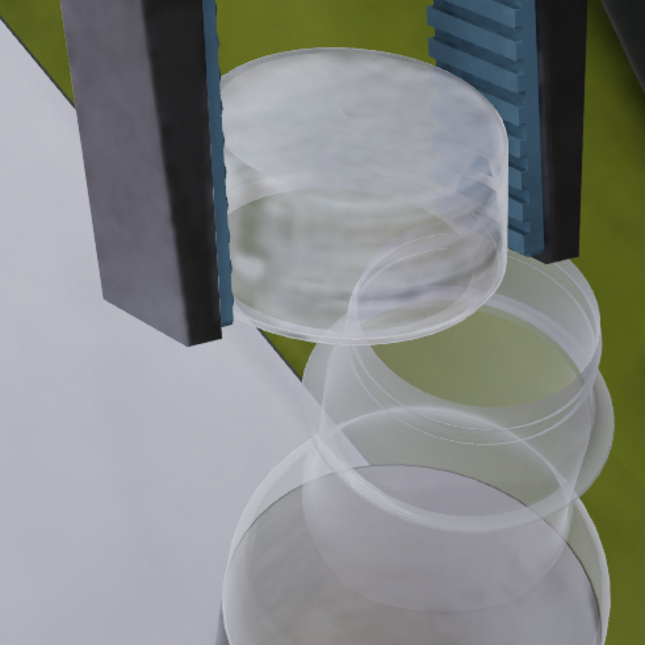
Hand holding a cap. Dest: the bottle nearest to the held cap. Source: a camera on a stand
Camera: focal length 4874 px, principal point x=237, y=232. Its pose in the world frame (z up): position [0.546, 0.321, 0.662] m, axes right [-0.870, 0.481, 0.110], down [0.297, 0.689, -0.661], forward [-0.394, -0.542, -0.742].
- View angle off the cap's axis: 58°

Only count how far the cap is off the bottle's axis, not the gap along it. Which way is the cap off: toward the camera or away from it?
Toward the camera, 7.0 mm.

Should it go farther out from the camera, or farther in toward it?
Farther out from the camera, 7.0 mm.

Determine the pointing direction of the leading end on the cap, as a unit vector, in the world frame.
[0.09, 0.27, -0.96]

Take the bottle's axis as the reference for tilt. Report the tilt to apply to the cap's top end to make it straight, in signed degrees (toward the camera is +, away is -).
+16°

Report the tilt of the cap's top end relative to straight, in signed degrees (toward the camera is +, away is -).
-16°
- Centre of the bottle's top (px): x=475, y=326

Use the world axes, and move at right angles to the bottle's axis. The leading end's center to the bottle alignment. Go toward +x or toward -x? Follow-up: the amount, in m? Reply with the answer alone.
-x, 0.0191 m
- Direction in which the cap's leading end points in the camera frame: [-0.06, 0.85, 0.53]
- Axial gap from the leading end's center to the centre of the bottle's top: 0.0155 m
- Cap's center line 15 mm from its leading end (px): x=347, y=157
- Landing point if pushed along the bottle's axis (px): x=324, y=336
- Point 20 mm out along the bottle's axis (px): x=498, y=225
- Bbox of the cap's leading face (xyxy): [173, 171, 504, 349]
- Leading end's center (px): x=339, y=258

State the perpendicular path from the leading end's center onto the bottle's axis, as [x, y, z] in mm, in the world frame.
[-19.1, 6.5, 0.0]
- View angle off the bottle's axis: 42°

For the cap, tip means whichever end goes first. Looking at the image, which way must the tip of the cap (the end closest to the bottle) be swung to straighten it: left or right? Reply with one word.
left

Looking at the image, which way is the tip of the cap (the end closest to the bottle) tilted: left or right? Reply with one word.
right
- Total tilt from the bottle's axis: 17°
